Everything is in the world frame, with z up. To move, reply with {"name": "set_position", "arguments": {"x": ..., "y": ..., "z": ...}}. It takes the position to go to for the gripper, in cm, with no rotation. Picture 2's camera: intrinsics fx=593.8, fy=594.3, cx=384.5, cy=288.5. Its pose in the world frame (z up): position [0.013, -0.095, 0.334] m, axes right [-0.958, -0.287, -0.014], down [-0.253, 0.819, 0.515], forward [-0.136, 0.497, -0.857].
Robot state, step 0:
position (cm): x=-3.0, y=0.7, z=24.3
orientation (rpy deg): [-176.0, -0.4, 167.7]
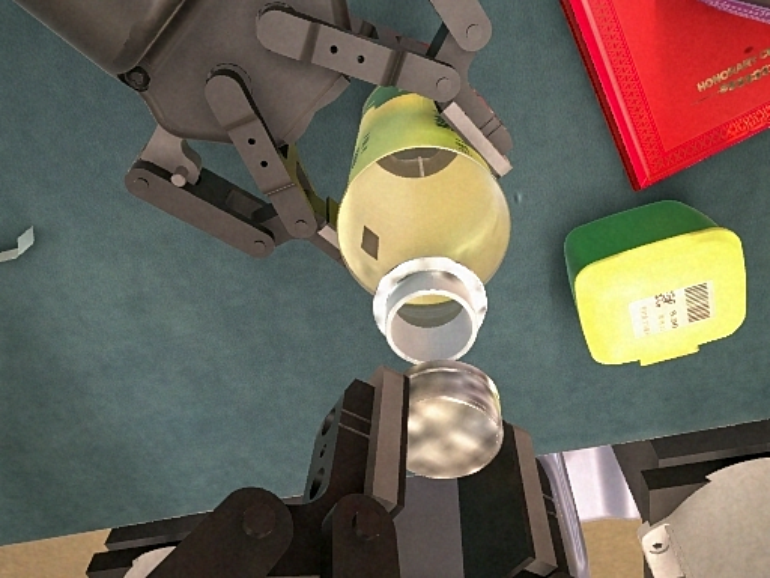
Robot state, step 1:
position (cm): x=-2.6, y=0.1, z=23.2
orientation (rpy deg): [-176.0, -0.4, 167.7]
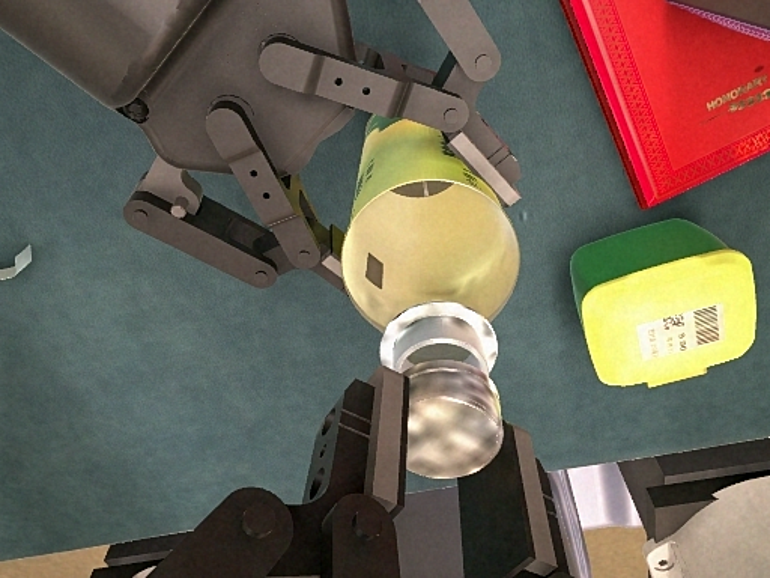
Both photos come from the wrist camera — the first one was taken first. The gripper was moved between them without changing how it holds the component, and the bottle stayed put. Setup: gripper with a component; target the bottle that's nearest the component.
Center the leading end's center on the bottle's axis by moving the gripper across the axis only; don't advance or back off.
{"name": "set_position", "arguments": {"x": -2.6, "y": -0.1, "z": 23.2}}

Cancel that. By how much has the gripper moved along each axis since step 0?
x=0.4, y=-0.6, z=-1.1

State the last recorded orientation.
[-176.0, -0.4, 167.7]
